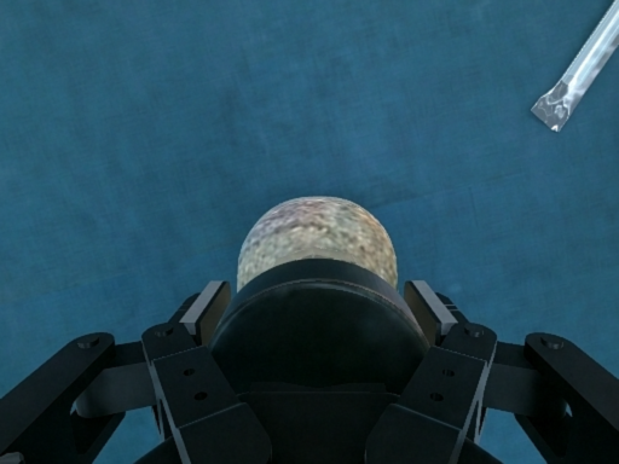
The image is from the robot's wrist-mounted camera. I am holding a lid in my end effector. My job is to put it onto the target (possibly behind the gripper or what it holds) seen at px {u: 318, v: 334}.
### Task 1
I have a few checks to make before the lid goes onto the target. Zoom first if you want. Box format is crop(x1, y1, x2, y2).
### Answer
crop(170, 164, 470, 464)
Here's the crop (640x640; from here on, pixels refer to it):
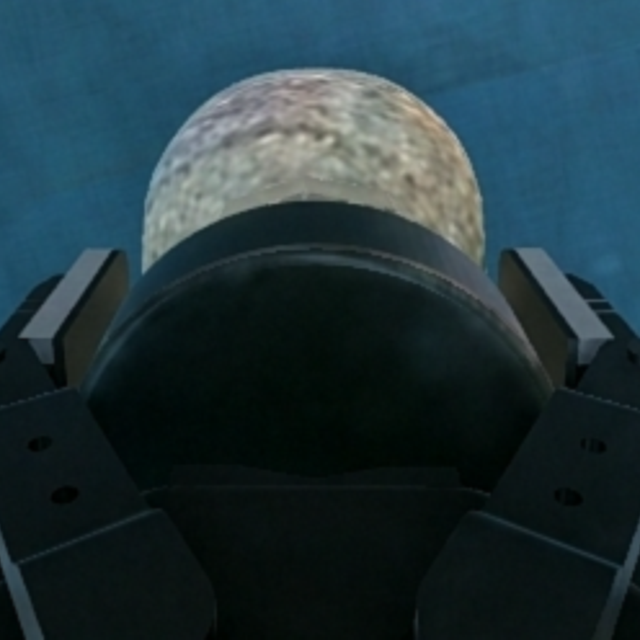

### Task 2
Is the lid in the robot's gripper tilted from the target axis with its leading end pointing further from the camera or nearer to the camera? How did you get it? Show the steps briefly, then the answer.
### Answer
If it were straight, the lid would be seen about 25° from end-on
It's seen about 32° from end-on
Its back end leans 32 - 25 = 7° further from the camera, so its leading end points nearer to the camera
Answer: Nearer

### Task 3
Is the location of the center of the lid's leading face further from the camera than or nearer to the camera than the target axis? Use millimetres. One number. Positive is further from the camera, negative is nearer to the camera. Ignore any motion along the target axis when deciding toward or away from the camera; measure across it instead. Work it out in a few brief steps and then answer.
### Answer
Leading end at (314, 401), target at (316, 363)
Gap along the axis ≈ 14.3 mm
Pushed straight on, it lands at (313, 365)
Its miss has a component of 1.9 px further from the camera
Scale that way ≈ 5.66 px/mm
Offset = 1.9 / 5.66 = 0.3 mm
Answer: 0.3

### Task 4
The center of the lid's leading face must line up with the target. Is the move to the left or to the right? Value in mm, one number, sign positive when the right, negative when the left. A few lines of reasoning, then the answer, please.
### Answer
Leading end at (314, 401), target at (316, 363)
Gap along the axis ≈ 14.3 mm
Pushed straight on, it lands at (313, 365)
Its miss has a component of 2.7 px to the left
Scale that way ≈ 5.89 px/mm
Offset = 2.7 / 5.89 = 0.5 mm
Answer: 0.5

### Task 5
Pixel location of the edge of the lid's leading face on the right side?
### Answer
(530, 397)

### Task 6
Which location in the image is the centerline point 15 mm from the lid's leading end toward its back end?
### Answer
(314, 464)

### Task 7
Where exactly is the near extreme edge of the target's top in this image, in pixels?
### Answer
(311, 193)

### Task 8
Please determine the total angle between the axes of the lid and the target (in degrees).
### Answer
7°
